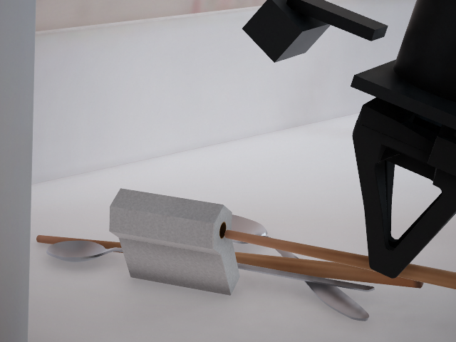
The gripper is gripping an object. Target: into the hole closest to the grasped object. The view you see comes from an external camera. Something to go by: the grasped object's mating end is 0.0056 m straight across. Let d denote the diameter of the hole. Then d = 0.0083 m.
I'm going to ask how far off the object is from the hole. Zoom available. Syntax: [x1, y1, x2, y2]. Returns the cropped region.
[200, 200, 300, 300]
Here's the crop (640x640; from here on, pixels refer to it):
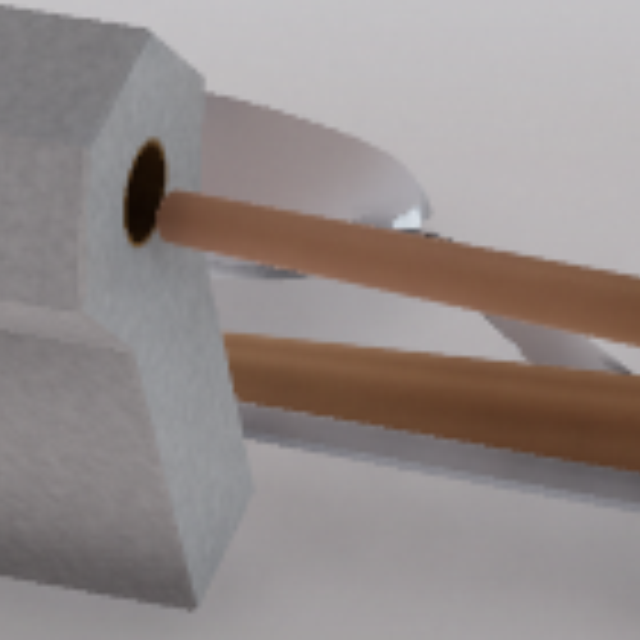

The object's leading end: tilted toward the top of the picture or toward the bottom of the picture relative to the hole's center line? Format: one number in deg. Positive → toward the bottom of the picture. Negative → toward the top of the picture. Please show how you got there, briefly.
Leading end at (163, 214)
30 mm back along its center line: (499, 283)
If it were straight, that would be at (502, 270)
The difference has a component of 12.9 px toward the bottom of the picture
At about 12.28 px/mm, that's 12.9 / 12.28 = 1.1 mm
Its tail end leans asin(1.1 / 30) = 2° that way, so its leading end points toward the top of the picture
Answer: -2

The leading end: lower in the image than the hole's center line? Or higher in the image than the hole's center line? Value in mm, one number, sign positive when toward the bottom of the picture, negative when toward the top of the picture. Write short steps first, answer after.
Leading end at (163, 214), hole at (145, 193)
Gap along the axis ≈ 1.7 mm
Pushed straight in, it lands at (145, 211)
Its miss has a component of 17.8 px toward the bottom of the picture
Scale that way ≈ 12.1 px/mm
Offset = 17.8 / 12.1 = 1.5 mm
Answer: 1.5

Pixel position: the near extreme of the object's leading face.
(153, 212)

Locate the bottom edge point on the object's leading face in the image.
(158, 241)

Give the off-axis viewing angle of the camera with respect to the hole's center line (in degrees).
69 degrees
